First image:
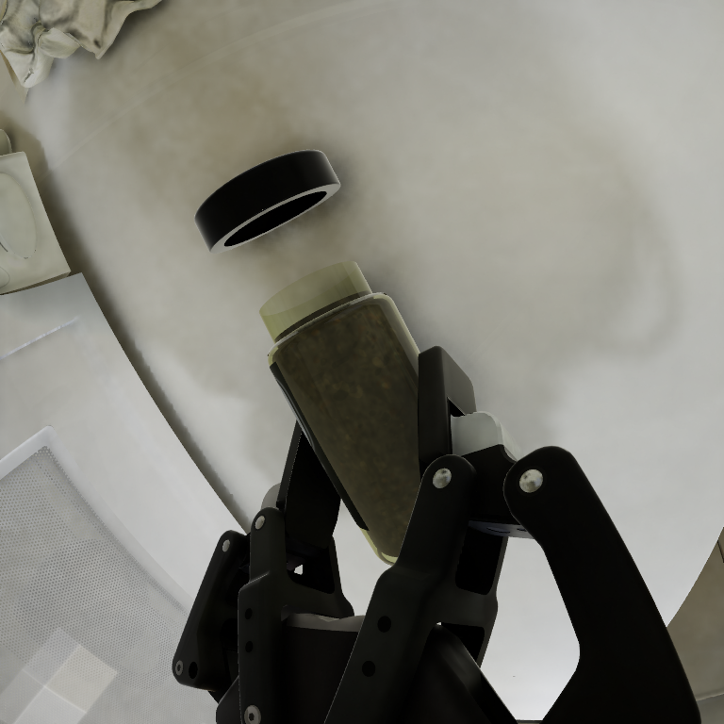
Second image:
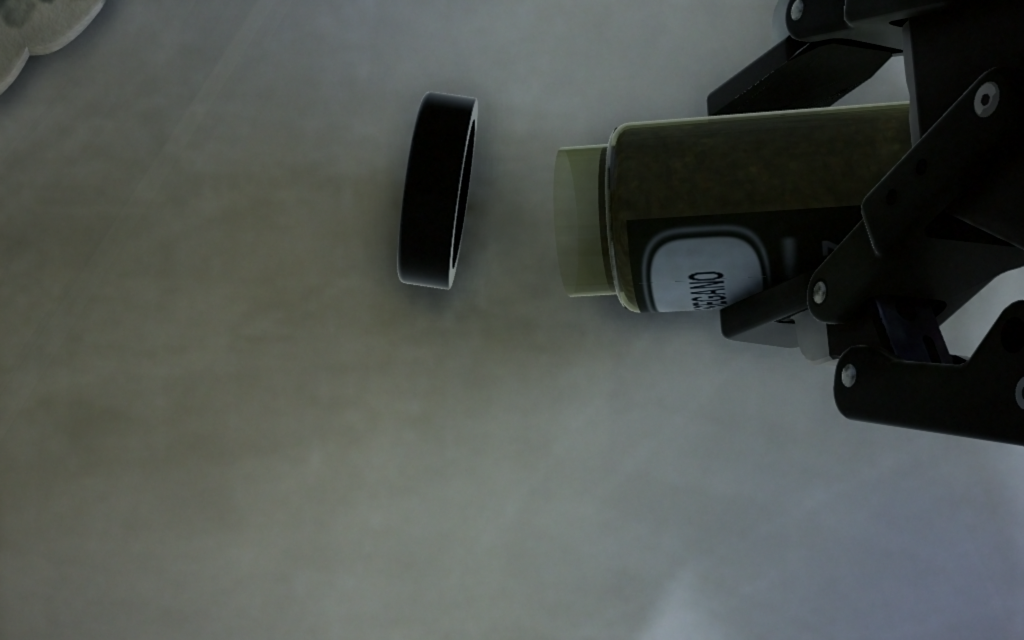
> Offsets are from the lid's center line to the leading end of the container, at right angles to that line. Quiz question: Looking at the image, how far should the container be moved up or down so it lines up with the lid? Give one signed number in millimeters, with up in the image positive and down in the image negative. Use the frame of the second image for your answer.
+3.0 mm
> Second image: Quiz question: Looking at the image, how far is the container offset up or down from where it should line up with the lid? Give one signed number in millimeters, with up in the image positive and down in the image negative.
-3.0 mm
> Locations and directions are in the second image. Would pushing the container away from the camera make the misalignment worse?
Yes
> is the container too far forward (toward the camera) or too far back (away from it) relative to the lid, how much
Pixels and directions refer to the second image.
too far back, 1.3 mm
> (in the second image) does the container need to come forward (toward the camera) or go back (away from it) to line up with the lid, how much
forward, 1.3 mm
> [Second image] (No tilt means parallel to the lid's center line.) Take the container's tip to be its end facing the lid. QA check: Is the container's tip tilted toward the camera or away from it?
The tip is tilted 10° away from the camera.
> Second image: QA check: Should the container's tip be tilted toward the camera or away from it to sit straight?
The tip should be tilted 10° toward the camera.
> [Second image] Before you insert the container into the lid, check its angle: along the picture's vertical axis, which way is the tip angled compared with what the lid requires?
Down
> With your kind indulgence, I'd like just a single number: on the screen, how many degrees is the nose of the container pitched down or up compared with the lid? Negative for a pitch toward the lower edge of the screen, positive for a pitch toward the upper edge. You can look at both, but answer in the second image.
-12°
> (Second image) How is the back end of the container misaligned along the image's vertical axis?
Tilted up
